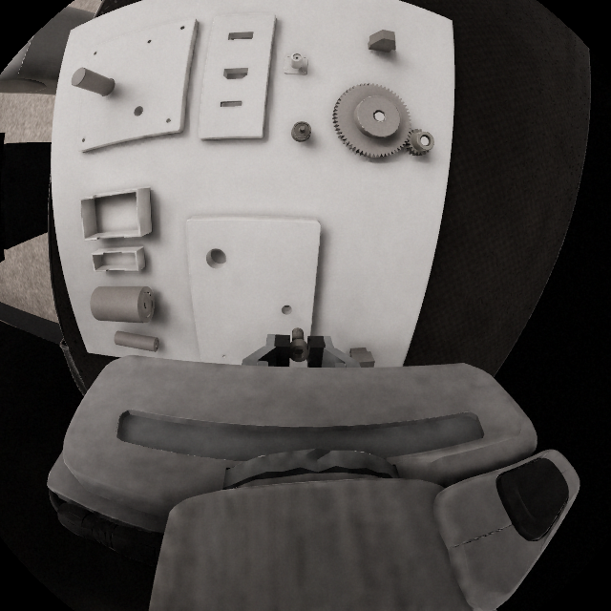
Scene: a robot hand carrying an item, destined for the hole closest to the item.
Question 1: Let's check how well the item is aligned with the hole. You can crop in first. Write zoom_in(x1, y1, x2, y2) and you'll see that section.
zoom_in(250, 270, 350, 370)
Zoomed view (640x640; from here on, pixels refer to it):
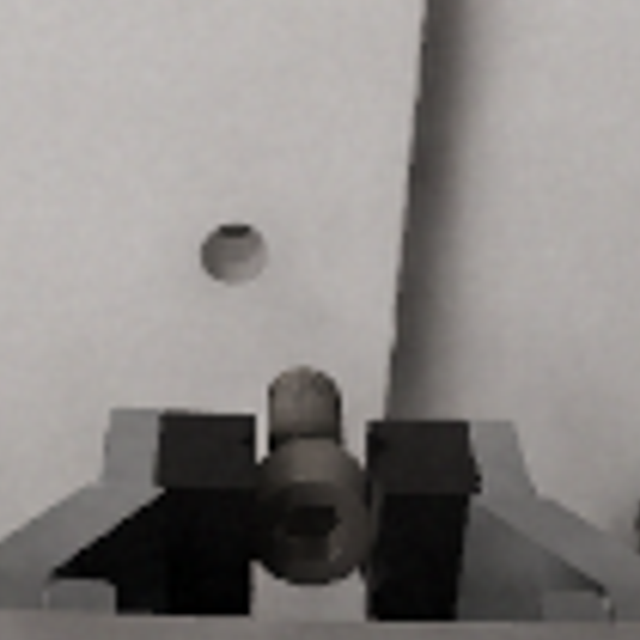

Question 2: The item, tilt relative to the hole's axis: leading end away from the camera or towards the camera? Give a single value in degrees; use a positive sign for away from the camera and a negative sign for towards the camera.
4

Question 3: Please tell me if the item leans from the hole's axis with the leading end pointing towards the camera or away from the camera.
away
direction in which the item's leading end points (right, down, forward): [-0.05, -0.38, 0.92]
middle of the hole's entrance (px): (234, 255)
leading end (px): (304, 397)
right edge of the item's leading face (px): (340, 395)
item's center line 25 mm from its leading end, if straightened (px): (316, 531)
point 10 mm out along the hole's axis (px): (235, 291)
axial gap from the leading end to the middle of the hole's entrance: 39.7 mm
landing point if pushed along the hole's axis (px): (290, 236)

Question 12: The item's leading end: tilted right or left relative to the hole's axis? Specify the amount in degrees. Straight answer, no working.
right, 1°
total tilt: 5°
